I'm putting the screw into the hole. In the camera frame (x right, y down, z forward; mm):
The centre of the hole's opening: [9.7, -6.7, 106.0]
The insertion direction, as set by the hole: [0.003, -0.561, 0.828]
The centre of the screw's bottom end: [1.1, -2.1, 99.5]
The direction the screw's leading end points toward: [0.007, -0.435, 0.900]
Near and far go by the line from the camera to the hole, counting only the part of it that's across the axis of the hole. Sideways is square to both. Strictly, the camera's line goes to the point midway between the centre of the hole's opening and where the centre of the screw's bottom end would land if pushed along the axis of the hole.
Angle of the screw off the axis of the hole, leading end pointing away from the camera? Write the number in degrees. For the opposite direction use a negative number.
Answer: +8
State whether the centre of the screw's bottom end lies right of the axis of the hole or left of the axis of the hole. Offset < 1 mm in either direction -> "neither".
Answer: left
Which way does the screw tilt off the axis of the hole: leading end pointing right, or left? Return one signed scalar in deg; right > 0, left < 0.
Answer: -1
